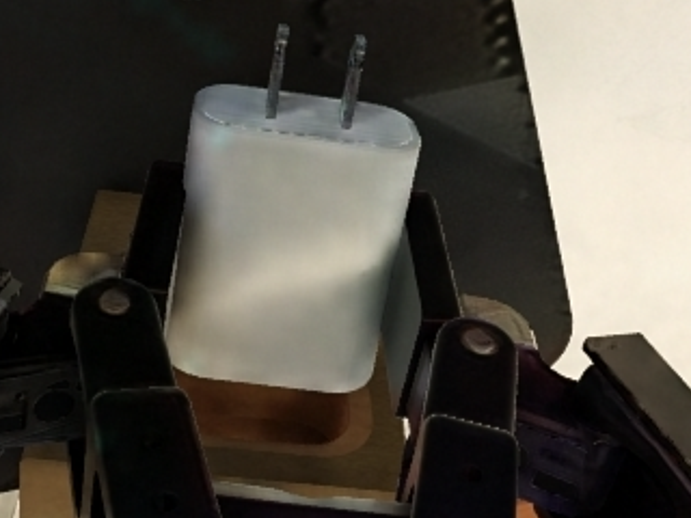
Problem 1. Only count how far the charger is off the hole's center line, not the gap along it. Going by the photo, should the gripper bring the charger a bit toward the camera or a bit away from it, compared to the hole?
A bit away from the camera, 4 mm.

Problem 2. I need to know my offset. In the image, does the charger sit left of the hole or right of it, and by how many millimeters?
Right of it, 2 mm

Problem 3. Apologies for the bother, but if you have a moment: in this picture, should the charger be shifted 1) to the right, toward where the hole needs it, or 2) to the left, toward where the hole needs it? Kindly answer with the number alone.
2

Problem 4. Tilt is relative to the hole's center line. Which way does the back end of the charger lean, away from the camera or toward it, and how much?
Away from the camera, 6.8 degrees.
